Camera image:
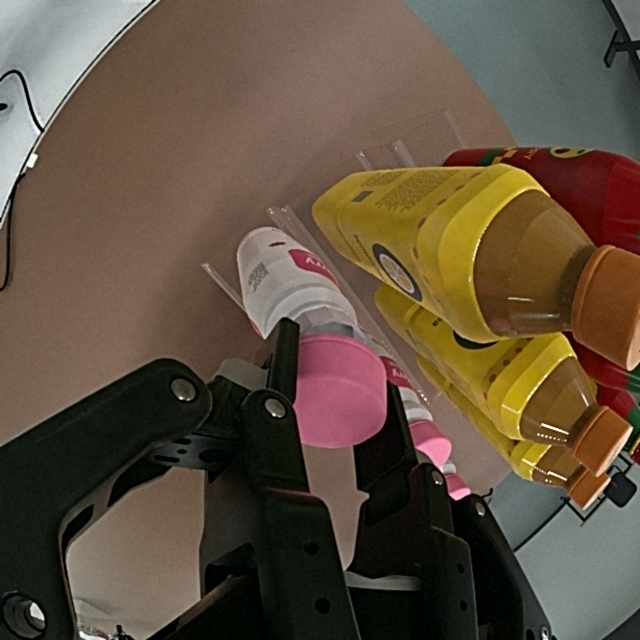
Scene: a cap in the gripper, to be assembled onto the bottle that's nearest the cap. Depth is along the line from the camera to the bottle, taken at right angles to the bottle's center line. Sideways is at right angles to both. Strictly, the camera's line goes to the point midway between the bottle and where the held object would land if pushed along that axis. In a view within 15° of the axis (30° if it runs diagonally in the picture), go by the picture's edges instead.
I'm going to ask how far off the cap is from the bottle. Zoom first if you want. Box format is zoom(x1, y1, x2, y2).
zoom(230, 280, 450, 500)
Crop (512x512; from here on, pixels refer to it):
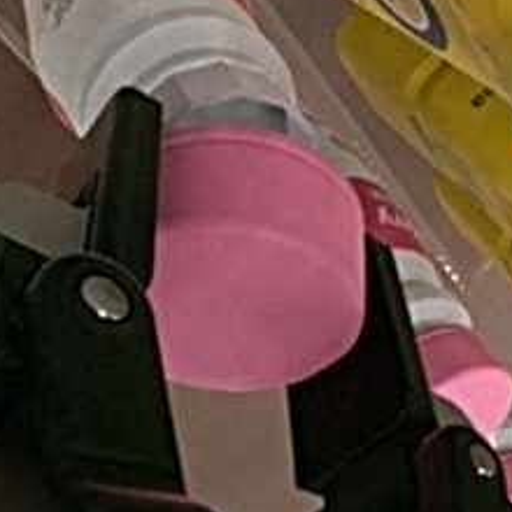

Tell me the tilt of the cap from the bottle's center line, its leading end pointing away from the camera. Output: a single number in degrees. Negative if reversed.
-3

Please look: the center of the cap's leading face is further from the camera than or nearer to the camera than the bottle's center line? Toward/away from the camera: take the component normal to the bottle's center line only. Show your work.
Leading end at (231, 220), bottle at (229, 182)
Gap along the axis ≈ 11.4 mm
Pushed straight on, it lands at (211, 184)
Its miss has a component of 8.1 px nearer to the camera
Scale that way ≈ 4.96 px/mm
Offset = 8.1 / 4.96 = 1.6 mm
Final answer: nearer

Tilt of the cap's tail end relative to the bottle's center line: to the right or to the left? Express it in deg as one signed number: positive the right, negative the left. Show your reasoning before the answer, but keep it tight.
Leading end at (231, 220)
10 mm back along its center line: (225, 271)
If it were straight, that would be at (253, 257)
The difference has a component of 30.6 px to the left
At about 7.03 px/mm, that's 30.6 / 7.03 = 4.4 mm
Its tail end leans asin(4.4 / 10) = 26° that way, so its leading end points to the right
Final answer: -26
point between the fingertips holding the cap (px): (226, 214)
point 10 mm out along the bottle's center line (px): (249, 213)
